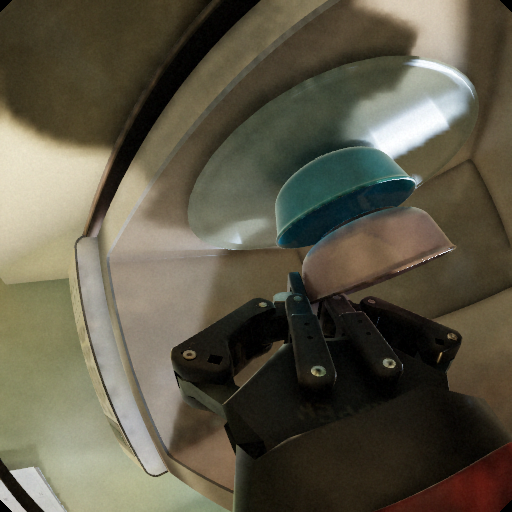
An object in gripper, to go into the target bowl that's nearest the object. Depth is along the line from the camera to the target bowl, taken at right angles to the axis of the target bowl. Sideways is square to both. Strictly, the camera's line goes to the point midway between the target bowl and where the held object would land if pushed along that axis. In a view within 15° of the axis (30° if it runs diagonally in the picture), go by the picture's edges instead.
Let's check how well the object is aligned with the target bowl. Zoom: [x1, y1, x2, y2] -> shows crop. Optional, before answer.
[200, 60, 460, 320]
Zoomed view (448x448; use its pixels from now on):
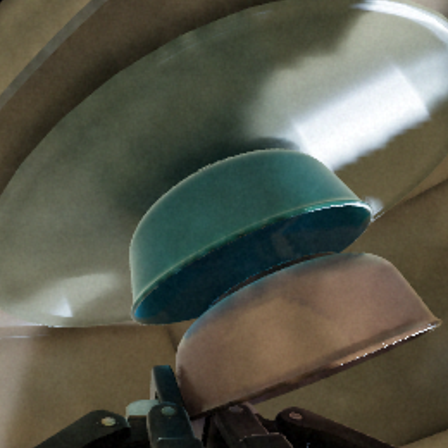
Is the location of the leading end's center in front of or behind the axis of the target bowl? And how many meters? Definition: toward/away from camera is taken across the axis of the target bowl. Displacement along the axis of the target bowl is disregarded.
Hard to tell from this view: probably between 0.0140 m in front and 0.0010 m behind. I'd look again from closer, or from another side.
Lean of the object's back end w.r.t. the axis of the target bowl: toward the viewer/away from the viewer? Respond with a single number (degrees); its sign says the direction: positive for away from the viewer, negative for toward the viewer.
-4.7
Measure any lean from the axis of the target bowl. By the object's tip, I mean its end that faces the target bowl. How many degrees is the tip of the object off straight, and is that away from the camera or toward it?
4.7°, away from the camera
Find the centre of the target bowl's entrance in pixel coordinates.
(256, 273)
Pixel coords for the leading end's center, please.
(276, 289)
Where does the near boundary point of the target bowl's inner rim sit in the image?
(236, 238)
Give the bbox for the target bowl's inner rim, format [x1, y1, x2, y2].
[136, 205, 368, 324]
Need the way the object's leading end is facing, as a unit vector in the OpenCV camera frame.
[-0.27, -0.92, 0.28]
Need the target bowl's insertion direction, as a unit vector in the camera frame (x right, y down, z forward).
[-0.32, -0.92, 0.22]
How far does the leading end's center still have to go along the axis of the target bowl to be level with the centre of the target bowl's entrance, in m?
0.0109 m
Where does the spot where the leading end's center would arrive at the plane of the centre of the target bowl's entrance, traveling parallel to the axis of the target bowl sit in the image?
(265, 266)
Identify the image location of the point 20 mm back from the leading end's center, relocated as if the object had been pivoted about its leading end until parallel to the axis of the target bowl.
(294, 333)
